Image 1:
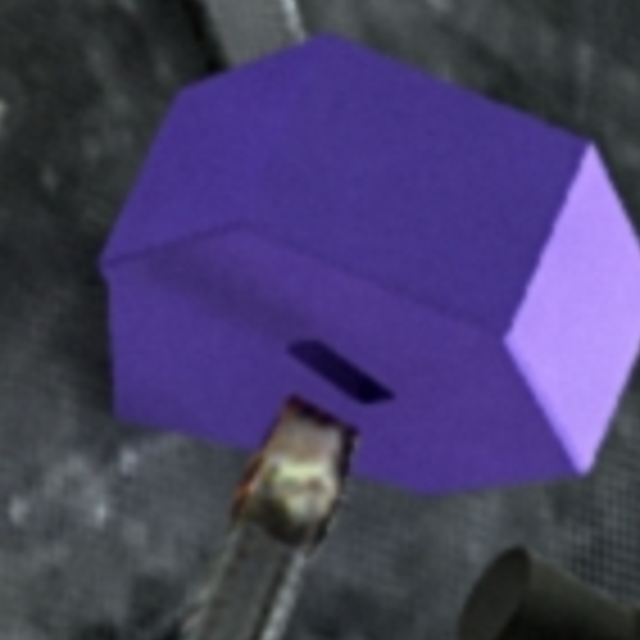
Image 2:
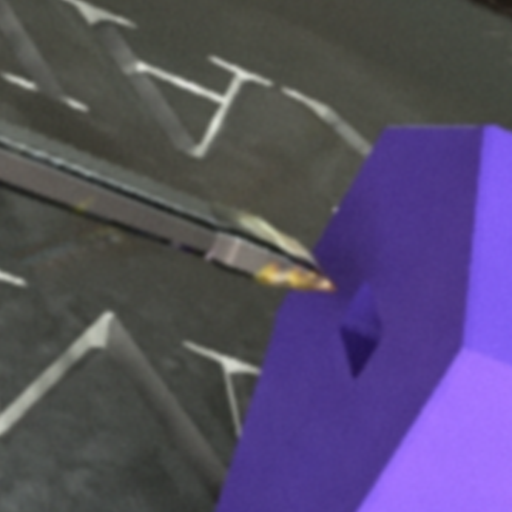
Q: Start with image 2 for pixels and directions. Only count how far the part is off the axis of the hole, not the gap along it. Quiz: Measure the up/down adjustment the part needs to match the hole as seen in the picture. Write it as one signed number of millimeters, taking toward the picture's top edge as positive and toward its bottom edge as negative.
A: -3.1 mm

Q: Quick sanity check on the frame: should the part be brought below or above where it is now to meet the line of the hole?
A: Below

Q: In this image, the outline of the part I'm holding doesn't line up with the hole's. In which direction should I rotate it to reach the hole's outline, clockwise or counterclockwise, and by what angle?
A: Clockwise, 10°.

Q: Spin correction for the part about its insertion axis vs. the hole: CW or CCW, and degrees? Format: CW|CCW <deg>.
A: CW 10

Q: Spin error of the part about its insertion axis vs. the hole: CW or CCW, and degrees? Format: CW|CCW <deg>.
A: CCW 10
